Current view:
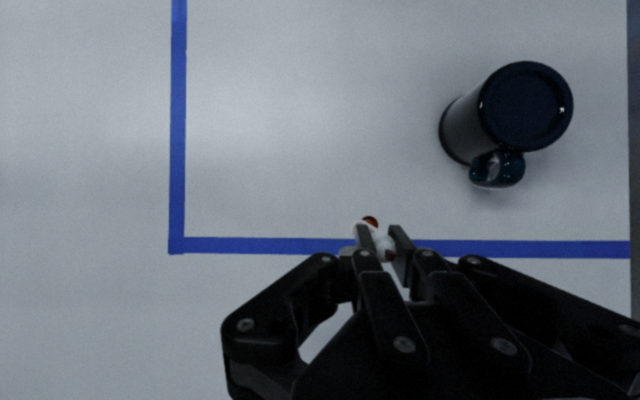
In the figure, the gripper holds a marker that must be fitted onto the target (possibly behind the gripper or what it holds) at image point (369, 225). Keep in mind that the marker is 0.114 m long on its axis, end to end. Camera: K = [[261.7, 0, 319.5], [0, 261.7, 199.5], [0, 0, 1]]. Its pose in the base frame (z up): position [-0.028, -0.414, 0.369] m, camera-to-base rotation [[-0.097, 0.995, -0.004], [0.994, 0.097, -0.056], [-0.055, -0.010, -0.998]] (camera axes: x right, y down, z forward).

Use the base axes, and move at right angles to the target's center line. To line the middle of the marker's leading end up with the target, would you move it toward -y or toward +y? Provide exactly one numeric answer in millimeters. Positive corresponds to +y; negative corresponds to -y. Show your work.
Move to the right ≈ 9.6 mm, along [-0.10, 1.00, 0.00]
Move toward the bottom of the picture ≈ -2.4 mm, along [1.00, 0.10, 0.00]
y: 9.6 × 1.0 + -2.4 × 0.1 = 9.4 mm
Final answer: 9.4
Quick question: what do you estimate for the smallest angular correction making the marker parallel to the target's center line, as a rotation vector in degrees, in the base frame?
[3, -1, 0]
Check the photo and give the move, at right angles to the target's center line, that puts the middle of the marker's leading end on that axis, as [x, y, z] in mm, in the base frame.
[-3.4, 9.3, 0.0]
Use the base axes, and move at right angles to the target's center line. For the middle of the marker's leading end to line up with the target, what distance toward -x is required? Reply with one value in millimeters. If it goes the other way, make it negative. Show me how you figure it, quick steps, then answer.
Move to the right ≈ 9.6 mm, along [-0.10, 1.00, 0.00]
Move toward the bottom of the picture ≈ -2.4 mm, along [1.00, 0.10, 0.00]
x: 9.6 × -0.1 + -2.4 × 1.0 = -3.4 mm
Final answer: 3.4
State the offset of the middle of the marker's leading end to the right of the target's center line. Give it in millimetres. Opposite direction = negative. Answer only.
-9.6
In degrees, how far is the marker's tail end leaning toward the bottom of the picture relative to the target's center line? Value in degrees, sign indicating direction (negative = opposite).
2
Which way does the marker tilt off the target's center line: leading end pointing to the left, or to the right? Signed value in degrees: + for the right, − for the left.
-3
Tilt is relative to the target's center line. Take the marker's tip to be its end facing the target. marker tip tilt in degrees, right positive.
-3
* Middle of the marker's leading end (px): (359, 228)
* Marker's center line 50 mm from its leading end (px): (369, 237)
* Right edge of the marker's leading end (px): (369, 228)
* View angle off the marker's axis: 11°
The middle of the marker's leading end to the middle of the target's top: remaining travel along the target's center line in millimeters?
Unclear when looking along the axis: about 0 to 20 mm. A side view would help.
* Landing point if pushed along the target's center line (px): (359, 228)
